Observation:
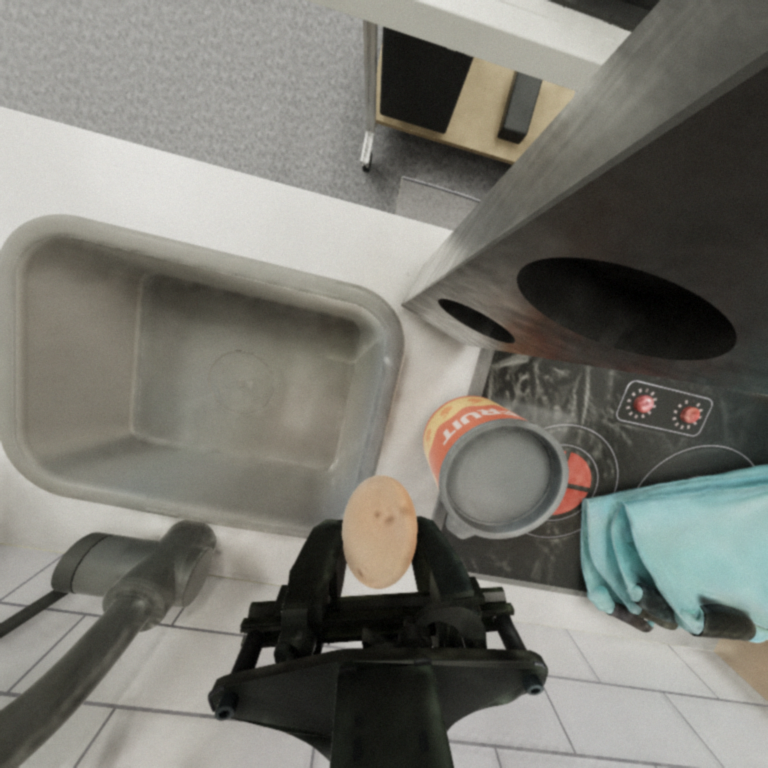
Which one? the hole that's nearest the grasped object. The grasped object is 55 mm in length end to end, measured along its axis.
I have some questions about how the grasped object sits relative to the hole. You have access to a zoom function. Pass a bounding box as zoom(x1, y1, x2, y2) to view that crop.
zoom(190, 260, 640, 710)
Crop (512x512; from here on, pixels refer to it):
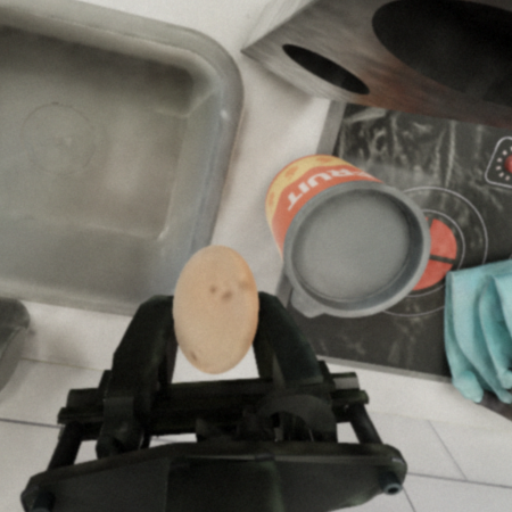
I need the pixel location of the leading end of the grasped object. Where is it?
(218, 248)
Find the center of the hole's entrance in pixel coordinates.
(324, 70)
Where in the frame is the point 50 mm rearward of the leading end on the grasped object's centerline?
(214, 353)
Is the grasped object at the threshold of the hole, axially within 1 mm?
no
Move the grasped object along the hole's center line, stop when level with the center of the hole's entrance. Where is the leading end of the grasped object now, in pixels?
(323, 77)
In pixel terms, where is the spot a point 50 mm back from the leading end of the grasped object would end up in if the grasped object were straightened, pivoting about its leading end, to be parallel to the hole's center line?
(161, 339)
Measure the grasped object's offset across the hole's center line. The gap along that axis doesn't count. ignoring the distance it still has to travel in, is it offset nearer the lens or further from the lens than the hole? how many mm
further from the lens, 12 mm
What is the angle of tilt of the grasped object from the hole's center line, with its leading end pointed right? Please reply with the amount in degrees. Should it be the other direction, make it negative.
-27
